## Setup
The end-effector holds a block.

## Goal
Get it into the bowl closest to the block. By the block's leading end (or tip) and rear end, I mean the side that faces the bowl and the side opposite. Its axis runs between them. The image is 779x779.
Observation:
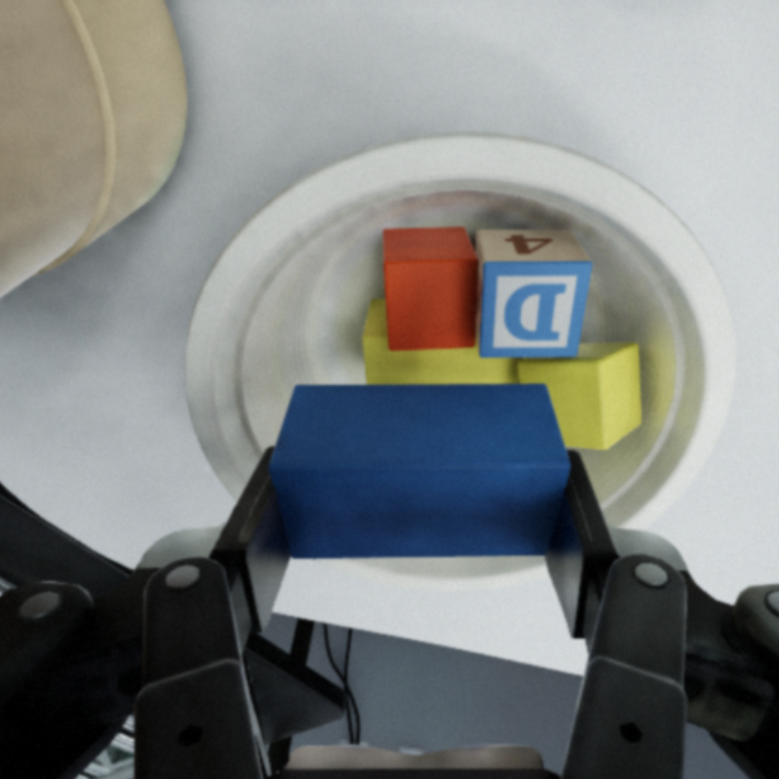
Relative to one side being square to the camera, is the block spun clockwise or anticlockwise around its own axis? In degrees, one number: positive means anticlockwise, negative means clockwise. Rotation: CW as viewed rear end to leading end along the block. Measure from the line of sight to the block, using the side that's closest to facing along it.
+1
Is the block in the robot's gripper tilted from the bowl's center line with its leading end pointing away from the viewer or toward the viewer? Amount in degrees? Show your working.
If it were straight, the block would be seen about 38° from end-on
It's seen about 39° from end-on
Its rear end leans 39 - 38 = 1° away from the viewer, so its leading end points toward the viewer
=> Toward, 1°
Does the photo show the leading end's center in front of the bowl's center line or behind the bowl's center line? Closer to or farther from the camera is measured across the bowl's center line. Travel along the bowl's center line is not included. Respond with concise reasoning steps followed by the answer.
Leading end at (422, 429), bowl at (460, 432)
Gap along the axis ≈ 19.7 mm
Pushed straight in, it lands at (423, 385)
Its miss has a component of 47.1 px toward the viewer
Scale that way ≈ 2.83 px/mm
Offset = 47.1 / 2.83 = 16.6 mm
=> In front
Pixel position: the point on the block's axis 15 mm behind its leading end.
(421, 471)
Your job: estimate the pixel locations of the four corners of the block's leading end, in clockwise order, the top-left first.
(294, 383), (547, 381), (533, 470), (311, 472)
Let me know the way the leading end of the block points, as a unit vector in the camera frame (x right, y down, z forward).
[-0.03, -0.63, 0.78]
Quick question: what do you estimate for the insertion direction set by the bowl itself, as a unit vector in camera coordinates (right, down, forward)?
[-0.01, -0.63, 0.78]
